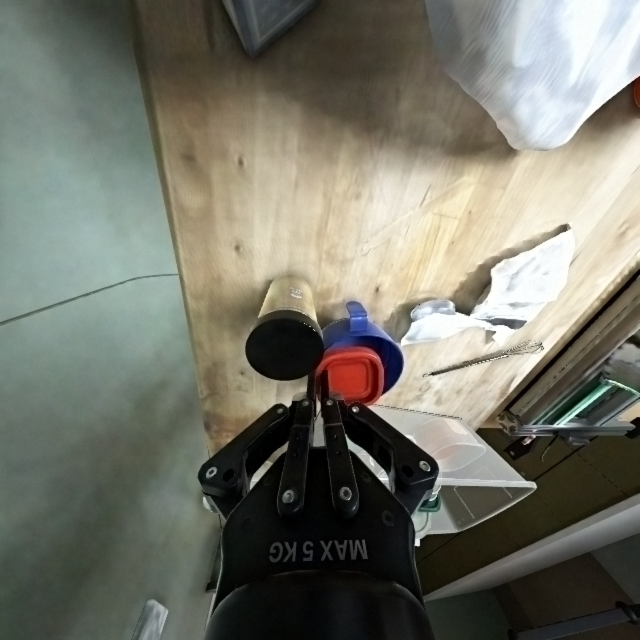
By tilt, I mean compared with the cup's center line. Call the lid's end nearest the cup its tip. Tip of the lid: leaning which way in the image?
Right
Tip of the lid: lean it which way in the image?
Left
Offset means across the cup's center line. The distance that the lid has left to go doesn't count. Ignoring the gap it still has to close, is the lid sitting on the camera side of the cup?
Yes
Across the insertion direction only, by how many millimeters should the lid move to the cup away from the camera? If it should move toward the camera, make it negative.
+15.8 mm
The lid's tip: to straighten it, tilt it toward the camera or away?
Toward, by 10°.
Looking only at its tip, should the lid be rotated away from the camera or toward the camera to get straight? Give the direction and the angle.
Toward the camera, 10°
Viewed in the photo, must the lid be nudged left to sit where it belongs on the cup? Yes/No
No
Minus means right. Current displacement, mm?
12.3 mm
